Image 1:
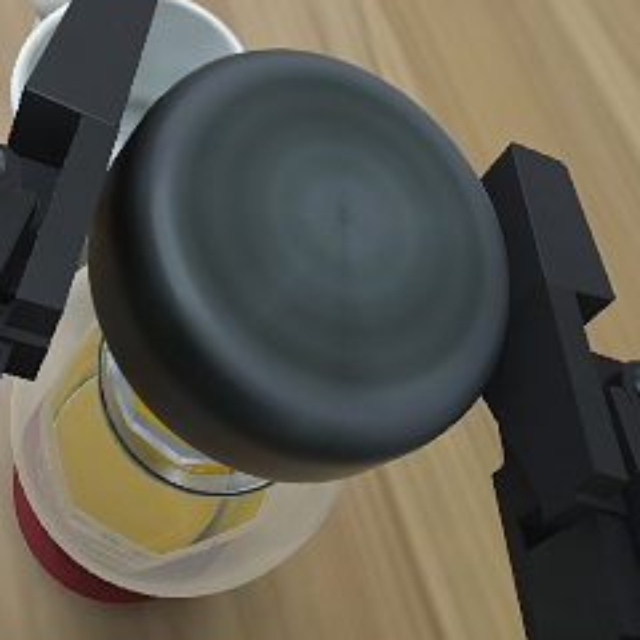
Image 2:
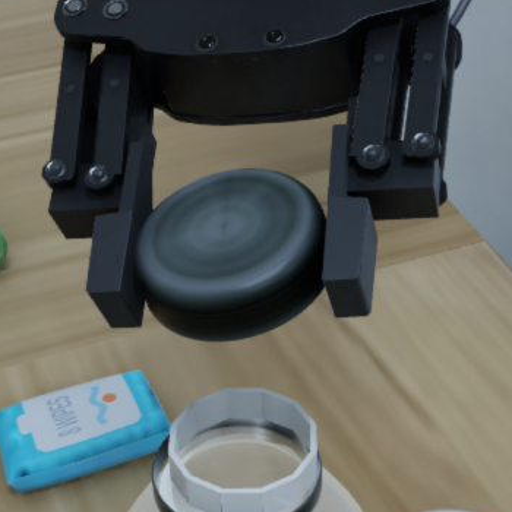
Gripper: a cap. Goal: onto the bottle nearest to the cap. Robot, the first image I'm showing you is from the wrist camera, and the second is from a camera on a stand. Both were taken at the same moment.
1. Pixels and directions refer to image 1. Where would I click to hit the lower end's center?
(284, 267)

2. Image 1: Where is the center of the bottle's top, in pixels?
(224, 339)

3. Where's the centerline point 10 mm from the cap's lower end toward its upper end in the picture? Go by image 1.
(329, 229)

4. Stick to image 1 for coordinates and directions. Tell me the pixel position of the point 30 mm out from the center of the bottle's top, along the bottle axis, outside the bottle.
(261, 287)

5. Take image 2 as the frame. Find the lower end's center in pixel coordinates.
(239, 270)

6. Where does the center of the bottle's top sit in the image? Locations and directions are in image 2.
(242, 438)

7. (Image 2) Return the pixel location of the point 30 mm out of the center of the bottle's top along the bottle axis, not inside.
(238, 341)

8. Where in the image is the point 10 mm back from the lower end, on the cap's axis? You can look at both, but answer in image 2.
(227, 236)

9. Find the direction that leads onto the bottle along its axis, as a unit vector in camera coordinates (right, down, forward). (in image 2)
[0.01, 0.76, 0.65]

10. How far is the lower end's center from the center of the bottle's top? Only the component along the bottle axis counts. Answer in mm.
47 mm

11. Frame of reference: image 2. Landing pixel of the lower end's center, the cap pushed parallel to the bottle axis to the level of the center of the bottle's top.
(245, 430)

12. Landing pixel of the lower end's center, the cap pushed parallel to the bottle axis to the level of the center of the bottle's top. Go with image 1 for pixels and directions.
(217, 356)

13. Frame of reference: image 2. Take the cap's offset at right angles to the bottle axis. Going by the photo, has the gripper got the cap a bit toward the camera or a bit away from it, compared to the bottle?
A bit away from the camera, 3 mm.

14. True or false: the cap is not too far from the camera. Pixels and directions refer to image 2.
False

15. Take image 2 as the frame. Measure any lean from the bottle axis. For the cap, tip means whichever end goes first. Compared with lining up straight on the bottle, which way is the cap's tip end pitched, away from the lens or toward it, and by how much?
Away from the lens, 5°

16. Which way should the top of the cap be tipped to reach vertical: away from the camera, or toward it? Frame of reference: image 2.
away

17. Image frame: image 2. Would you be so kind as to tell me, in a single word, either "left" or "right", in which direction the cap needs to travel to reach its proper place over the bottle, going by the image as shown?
left

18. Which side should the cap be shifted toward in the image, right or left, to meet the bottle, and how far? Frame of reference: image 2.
Left, 1 mm

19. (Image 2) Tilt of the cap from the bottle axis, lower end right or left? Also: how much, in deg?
Right, 13°
